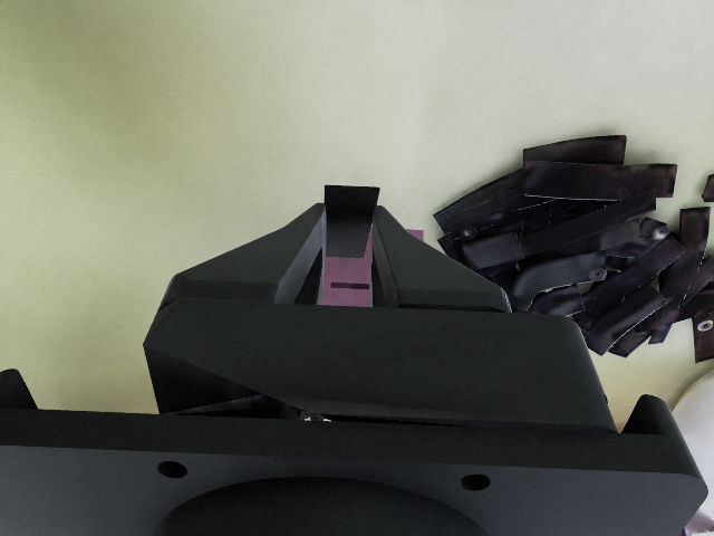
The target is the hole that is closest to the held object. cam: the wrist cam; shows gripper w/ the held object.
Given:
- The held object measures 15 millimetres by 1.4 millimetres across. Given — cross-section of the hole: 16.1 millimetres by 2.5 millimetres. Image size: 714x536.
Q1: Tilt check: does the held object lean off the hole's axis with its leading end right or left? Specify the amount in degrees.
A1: 1° left
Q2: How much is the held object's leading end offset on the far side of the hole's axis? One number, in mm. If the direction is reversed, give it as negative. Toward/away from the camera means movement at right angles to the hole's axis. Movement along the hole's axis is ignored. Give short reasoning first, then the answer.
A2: Leading end at (343, 256), hole at (350, 285)
Gap along the axis ≈ 30.2 mm
Pushed straight in, it lands at (341, 289)
Its miss has a component of 4.1 px closer to the camera
Scale that way ≈ 2.24 px/mm
Offset = 4.1 / 2.24 = 1.8 mm
So: -1.8
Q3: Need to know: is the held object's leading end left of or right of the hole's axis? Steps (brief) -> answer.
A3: Leading end at (343, 256), hole at (350, 285)
Gap along the axis ≈ 30.2 mm
Pushed straight in, it lands at (341, 289)
Its miss has a component of 8.6 px left
Scale that way ≈ 2.44 px/mm
Offset = 8.6 / 2.44 = 3.5 mm
So: left
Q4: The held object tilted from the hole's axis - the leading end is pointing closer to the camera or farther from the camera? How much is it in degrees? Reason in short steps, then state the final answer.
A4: If it were straight, the held object would be seen about 27° from end-on
It's seen about 19° from end-on
Its back end leans 27 - 19 = 8° closer to the camera, so its leading end points farther from the camera
So: 8° farther
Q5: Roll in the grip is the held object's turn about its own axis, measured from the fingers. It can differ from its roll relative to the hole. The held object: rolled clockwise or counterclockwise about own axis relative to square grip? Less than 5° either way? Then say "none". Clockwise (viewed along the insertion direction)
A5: none
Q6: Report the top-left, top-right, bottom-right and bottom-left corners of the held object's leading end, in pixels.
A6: (323, 253), (364, 255), (364, 258), (323, 257)
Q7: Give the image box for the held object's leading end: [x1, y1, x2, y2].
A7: [323, 253, 364, 258]
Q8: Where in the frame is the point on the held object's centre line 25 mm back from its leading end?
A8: (346, 231)
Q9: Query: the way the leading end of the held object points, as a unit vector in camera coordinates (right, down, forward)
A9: [-0.06, 0.30, 0.95]
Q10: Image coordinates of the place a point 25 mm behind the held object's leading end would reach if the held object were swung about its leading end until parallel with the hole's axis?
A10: (346, 221)
